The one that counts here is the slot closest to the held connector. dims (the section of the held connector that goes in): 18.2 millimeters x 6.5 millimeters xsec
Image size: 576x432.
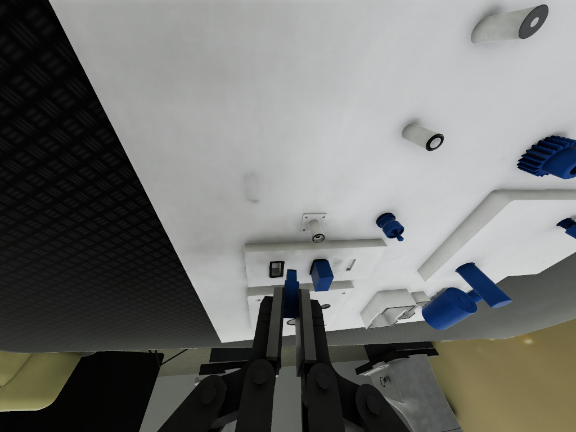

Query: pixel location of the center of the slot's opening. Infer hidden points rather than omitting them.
[276, 269]
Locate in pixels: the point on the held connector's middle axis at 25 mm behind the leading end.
[289, 312]
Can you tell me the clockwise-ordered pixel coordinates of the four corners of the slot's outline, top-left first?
[271, 263], [281, 262], [280, 276], [271, 276]
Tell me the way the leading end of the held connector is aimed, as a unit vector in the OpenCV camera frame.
[0.02, -0.55, 0.84]
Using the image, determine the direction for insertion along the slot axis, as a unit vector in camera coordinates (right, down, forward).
[-0.12, -0.64, 0.76]
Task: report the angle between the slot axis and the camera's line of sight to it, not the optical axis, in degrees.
57°
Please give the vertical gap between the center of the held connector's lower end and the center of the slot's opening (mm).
16.8 mm
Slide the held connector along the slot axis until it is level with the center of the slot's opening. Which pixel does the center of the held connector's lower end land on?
[287, 258]
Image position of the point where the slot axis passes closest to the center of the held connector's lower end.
[277, 289]
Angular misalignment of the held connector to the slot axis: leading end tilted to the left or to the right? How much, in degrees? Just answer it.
Right, 8°
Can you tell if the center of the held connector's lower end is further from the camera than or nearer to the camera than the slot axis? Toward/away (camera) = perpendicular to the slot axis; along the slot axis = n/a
Nearer
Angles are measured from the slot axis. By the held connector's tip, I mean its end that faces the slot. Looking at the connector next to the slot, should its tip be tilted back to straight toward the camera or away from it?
Its tip should be tilted back toward the camera.
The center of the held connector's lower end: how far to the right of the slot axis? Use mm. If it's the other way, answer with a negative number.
10.2
